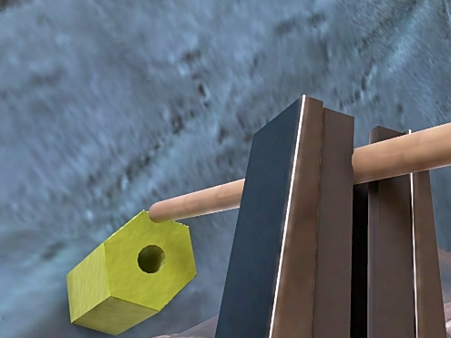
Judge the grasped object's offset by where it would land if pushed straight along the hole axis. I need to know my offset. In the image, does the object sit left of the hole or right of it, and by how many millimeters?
Left of it, 3.1 mm
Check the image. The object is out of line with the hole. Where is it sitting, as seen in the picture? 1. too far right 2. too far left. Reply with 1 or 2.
2
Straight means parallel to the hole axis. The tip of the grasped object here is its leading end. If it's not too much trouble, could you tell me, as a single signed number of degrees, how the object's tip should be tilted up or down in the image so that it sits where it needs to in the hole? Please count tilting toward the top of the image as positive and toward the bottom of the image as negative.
-12°
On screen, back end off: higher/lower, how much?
Lower, 12°
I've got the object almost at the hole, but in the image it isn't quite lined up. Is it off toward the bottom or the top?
top
